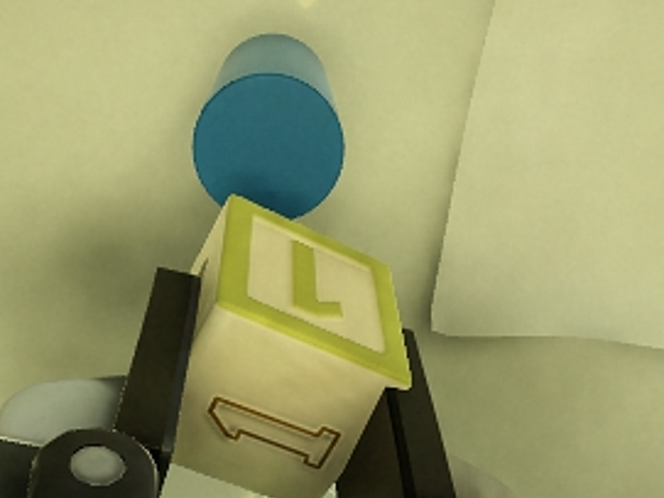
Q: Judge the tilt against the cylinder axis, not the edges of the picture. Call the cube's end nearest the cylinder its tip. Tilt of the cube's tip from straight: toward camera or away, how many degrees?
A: Toward, 11°
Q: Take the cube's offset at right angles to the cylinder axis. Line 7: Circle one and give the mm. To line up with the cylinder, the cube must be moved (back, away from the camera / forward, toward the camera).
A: Forward, toward the camera, 18.5 mm
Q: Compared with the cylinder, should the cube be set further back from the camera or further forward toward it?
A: Further forward
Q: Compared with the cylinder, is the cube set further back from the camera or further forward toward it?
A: Further back
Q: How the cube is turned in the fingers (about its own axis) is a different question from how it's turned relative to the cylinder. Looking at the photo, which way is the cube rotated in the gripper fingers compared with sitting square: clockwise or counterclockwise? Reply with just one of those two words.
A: clockwise
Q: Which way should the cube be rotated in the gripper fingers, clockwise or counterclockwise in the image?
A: Counterclockwise
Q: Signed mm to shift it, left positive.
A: 1.9 mm
